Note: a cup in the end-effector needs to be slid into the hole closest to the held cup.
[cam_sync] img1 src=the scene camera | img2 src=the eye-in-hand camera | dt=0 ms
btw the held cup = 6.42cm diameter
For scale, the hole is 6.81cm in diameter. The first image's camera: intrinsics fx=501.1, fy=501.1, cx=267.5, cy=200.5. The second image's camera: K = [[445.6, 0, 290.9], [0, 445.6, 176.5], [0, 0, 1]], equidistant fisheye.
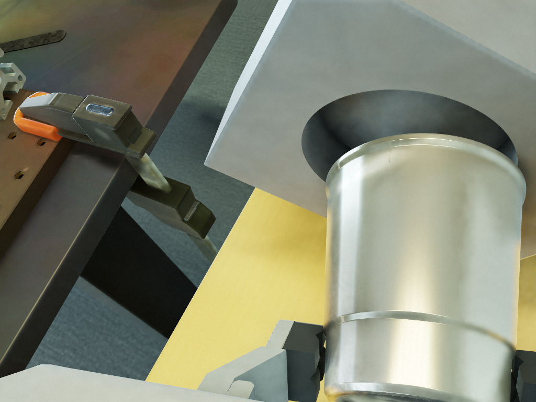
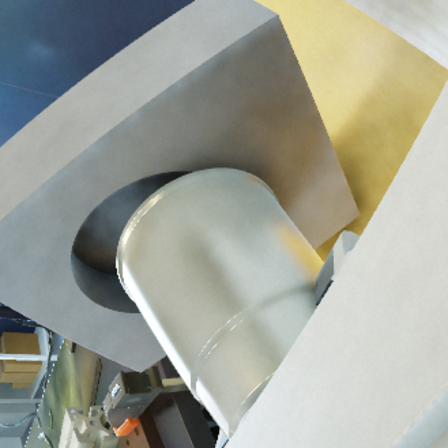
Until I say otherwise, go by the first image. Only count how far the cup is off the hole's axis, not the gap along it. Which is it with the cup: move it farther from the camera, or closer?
Move it closer to the camera, 11 mm.

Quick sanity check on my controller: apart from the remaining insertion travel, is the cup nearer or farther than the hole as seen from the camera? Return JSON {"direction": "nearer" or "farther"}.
{"direction": "farther"}

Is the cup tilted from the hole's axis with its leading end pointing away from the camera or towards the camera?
away

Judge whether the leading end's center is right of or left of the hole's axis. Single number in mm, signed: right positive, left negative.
7

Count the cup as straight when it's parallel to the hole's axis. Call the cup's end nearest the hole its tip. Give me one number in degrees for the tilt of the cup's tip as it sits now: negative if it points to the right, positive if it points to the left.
+6°
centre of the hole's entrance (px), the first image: (402, 161)
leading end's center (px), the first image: (420, 192)
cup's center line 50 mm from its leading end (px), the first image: (414, 336)
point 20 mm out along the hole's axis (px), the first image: (392, 213)
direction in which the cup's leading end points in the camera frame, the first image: [0.18, -0.85, 0.50]
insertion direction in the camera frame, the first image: [0.27, -0.85, 0.45]
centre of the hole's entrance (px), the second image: (164, 250)
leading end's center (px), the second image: (202, 246)
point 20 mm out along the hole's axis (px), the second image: (183, 291)
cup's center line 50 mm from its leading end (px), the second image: (272, 347)
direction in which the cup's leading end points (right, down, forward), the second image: [-0.53, -0.47, 0.71]
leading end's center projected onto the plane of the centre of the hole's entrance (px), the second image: (198, 239)
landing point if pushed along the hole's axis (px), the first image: (421, 182)

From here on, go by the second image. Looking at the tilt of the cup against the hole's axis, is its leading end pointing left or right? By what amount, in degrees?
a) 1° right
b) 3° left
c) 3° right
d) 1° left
b

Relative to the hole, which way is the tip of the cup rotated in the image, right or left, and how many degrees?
Left, 3 degrees
